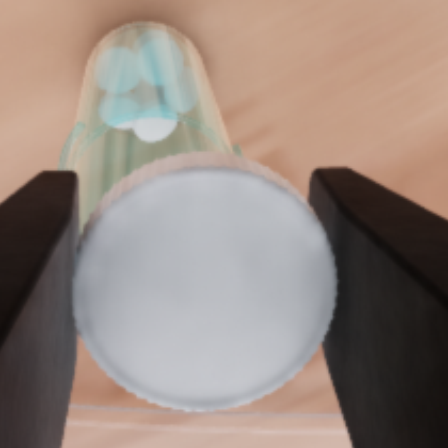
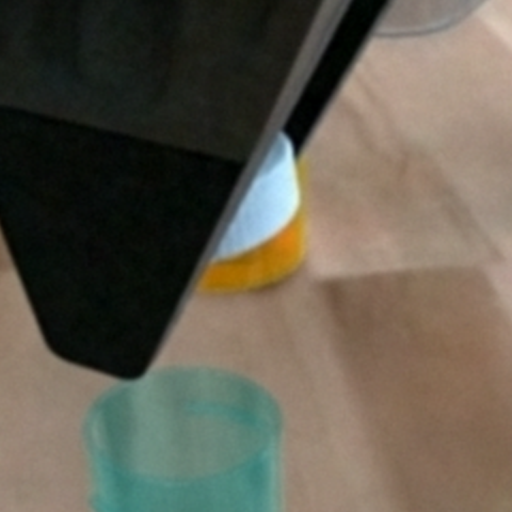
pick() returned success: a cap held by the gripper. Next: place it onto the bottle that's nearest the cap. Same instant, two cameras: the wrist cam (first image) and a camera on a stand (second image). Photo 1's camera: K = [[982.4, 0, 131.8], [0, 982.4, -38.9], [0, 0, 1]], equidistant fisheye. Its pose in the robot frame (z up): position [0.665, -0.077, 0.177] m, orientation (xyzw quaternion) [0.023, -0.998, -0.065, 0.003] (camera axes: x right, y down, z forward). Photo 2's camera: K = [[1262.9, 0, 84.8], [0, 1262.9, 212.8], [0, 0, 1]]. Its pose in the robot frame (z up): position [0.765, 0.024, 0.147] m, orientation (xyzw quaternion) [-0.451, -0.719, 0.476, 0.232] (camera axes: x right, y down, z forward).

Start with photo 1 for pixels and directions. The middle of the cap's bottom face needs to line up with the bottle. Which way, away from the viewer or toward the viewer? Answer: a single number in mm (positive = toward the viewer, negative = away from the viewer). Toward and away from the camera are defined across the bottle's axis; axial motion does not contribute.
-0.2
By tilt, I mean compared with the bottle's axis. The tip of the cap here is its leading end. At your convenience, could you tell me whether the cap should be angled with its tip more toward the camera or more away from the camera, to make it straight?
Toward
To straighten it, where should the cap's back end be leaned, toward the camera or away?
It should be leaned away from the camera.
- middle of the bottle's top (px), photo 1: (152,197)
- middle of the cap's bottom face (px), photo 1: (201,273)
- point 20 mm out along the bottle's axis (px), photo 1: (157,263)
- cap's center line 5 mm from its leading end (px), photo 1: (204,289)
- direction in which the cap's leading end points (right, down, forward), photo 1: [0.01, -0.02, 1.00]
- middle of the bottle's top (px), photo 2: (181,421)
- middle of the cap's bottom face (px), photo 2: (178,216)
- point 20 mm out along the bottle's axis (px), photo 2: (170,268)
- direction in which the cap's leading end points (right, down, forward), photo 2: [0.20, 0.89, 0.40]
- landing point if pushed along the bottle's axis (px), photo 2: (191,398)
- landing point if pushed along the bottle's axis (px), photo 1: (188,191)
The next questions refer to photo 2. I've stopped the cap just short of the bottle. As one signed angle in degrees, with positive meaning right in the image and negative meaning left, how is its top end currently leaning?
-6.1°
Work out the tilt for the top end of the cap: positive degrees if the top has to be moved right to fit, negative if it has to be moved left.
+6.1°
